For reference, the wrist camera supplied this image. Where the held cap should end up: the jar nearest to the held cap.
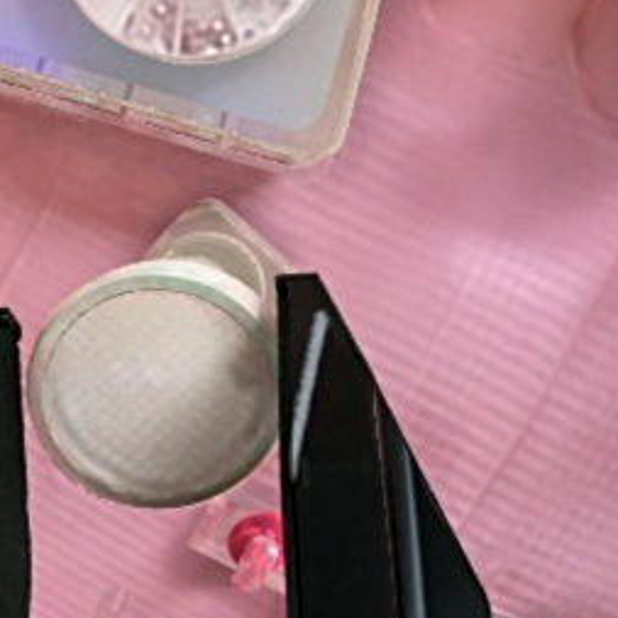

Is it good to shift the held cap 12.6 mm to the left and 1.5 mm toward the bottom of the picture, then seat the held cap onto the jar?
Not yet. Swing the held cap's rear end 5 degrees to the left and 2 degrees toward the top of the picture, pivoting on its leading end. Then make that move, and slide it straight on.
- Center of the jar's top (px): (200, 293)
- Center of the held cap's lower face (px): (164, 381)
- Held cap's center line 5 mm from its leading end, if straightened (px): (153, 391)
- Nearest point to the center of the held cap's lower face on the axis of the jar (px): (65, 385)
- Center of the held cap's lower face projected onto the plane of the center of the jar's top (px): (260, 287)
